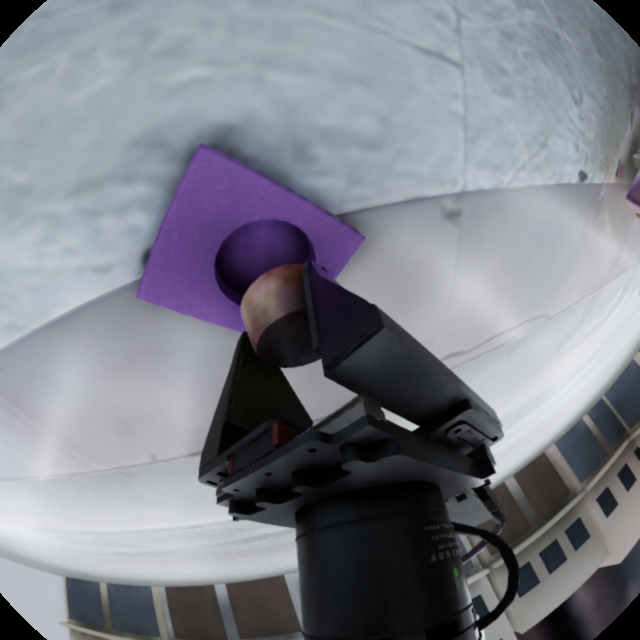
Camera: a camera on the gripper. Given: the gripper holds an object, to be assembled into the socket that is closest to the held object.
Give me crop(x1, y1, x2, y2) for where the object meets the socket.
crop(140, 190, 350, 400)
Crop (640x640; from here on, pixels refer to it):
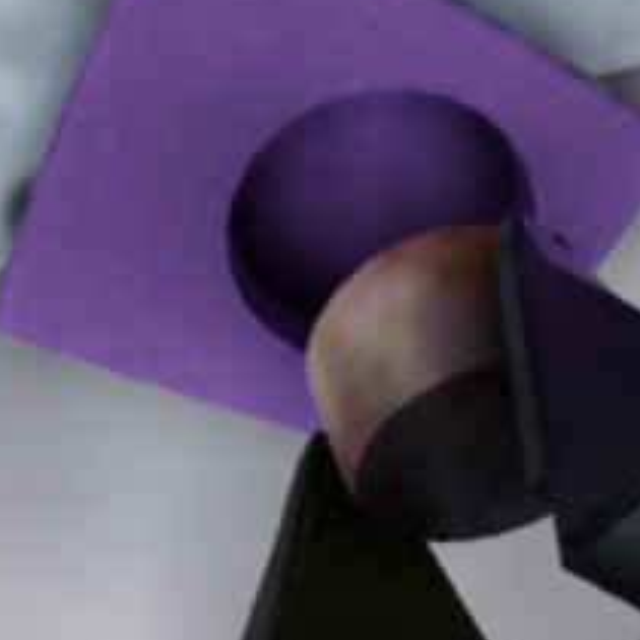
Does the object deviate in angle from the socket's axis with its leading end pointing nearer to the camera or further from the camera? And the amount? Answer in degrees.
Nearer, 9.9°
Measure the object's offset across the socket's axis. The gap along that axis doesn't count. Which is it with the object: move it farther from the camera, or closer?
Move it closer to the camera, 19.6 mm.
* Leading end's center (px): [451, 337]
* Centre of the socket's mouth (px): [384, 237]
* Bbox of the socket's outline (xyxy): [225, 86, 536, 365]
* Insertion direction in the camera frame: [-0.29, -0.61, 0.74]
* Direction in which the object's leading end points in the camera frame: [-0.32, -0.72, 0.61]
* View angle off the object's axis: 46.5°
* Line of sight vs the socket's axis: 29.1°
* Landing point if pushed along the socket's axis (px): [441, 309]
